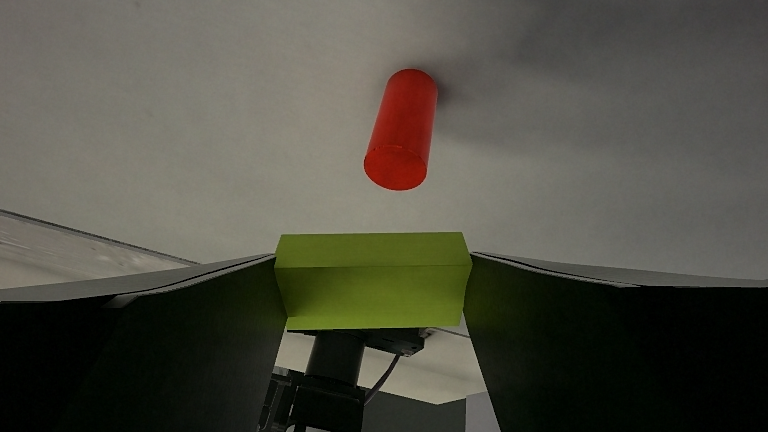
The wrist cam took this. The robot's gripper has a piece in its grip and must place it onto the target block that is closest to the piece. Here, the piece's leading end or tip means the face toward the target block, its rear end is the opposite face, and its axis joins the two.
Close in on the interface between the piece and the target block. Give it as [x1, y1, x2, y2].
[250, 80, 570, 400]
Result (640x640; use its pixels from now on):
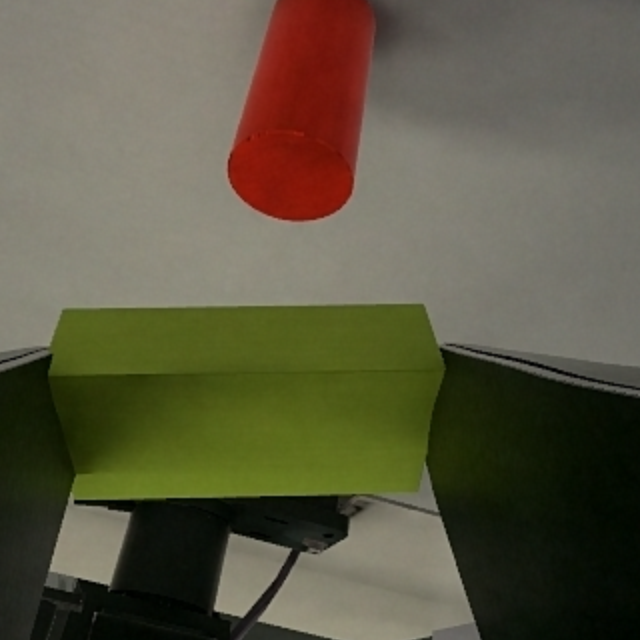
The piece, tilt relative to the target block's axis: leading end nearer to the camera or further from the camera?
further
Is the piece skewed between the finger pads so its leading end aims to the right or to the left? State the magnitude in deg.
0°
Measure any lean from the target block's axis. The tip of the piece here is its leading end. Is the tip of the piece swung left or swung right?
It's swung left.
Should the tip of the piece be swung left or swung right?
It should be swung right.
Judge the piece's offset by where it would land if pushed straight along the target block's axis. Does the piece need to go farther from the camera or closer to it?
Farther from the camera, by 3.8 mm.
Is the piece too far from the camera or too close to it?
Too close to the camera, by 3.8 mm.
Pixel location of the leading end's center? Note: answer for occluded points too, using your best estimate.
[245, 370]
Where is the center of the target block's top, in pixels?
[289, 180]
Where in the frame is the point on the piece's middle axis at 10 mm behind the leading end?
[245, 422]
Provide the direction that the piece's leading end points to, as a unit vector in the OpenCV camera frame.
[-0.03, -0.60, 0.80]
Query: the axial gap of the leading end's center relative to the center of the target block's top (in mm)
43.3 mm
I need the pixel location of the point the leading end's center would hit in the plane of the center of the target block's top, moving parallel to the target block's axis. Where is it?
[290, 166]
